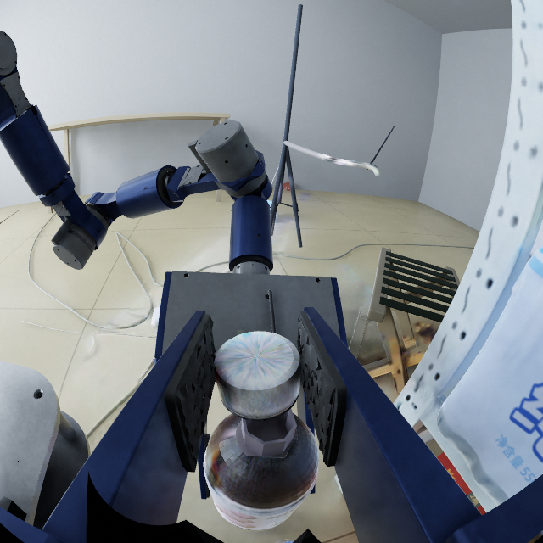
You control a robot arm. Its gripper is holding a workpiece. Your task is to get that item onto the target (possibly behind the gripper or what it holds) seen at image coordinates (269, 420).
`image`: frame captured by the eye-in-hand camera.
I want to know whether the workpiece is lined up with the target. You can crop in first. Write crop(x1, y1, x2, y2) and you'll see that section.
crop(200, 350, 330, 480)
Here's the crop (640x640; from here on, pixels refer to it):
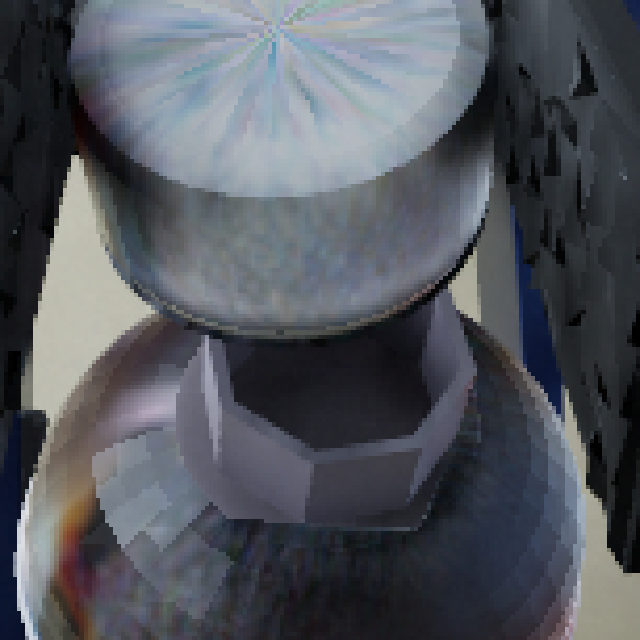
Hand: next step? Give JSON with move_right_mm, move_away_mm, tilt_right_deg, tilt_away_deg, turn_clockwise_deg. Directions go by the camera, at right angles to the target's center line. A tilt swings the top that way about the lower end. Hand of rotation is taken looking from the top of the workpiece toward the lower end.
{"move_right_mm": 6.2, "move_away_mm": 1.5, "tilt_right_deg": 7, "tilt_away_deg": -1, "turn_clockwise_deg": 0}
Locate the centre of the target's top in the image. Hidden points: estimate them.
(339, 346)
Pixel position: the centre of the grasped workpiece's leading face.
(290, 186)
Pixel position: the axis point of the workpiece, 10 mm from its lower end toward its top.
(283, 105)
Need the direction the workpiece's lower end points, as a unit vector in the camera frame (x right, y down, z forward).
[0.03, 0.89, 0.45]
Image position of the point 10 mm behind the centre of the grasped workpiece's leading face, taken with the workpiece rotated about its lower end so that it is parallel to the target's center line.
(299, 109)
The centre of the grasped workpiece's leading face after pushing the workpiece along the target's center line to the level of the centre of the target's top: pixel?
(272, 350)
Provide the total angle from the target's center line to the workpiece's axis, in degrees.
8
